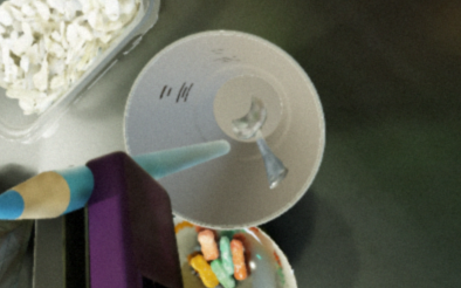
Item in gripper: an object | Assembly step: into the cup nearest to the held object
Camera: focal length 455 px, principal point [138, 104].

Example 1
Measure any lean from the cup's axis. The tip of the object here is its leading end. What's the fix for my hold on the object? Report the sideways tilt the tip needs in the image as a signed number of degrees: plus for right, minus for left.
-2°
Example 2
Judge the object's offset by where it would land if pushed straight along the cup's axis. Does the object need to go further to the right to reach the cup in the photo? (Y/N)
N
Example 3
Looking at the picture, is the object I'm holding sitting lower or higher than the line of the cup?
lower
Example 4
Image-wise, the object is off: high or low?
Low
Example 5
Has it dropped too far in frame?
Yes
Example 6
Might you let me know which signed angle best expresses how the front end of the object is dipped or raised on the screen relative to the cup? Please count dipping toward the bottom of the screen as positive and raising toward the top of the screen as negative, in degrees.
+6°
